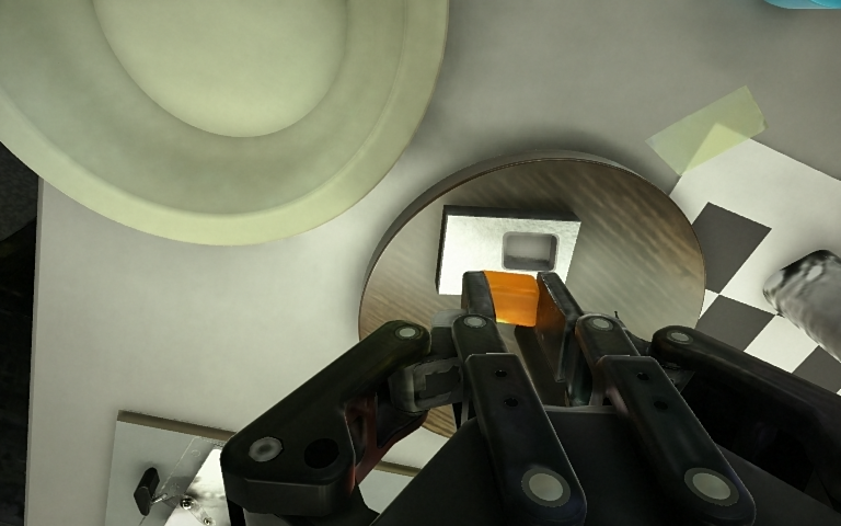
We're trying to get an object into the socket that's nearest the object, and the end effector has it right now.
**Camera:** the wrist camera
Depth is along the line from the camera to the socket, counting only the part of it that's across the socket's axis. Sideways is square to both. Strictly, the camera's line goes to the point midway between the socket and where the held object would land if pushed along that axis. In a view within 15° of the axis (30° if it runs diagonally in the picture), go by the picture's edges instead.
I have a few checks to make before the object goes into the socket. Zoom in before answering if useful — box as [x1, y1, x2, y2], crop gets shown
[360, 140, 610, 390]
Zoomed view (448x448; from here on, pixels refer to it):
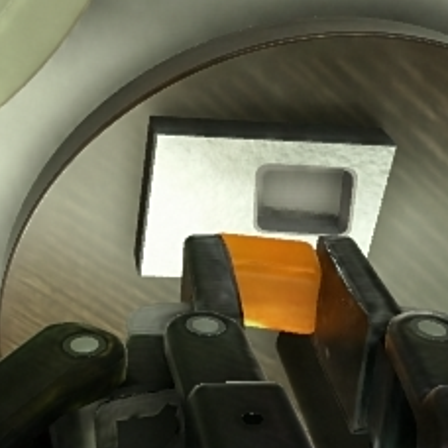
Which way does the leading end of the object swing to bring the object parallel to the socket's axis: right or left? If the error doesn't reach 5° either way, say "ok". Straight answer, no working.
Left
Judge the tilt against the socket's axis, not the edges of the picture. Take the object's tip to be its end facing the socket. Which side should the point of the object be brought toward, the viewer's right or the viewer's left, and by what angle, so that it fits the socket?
The viewer's left, 9°
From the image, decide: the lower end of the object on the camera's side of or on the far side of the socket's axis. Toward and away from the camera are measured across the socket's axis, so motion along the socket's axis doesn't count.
Camera's side
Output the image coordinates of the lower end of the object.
[260, 265]
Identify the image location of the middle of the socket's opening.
[304, 201]
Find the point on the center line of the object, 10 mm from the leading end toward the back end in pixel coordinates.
[263, 294]
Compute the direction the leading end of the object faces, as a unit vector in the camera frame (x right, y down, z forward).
[0.09, -0.52, 0.85]
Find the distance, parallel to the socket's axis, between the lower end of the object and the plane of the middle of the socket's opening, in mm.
27.6 mm
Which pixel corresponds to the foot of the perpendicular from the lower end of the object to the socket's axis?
[340, 263]
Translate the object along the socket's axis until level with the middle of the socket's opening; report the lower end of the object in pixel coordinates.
[234, 203]
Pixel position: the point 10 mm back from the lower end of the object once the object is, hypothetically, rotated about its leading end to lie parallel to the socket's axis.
[271, 292]
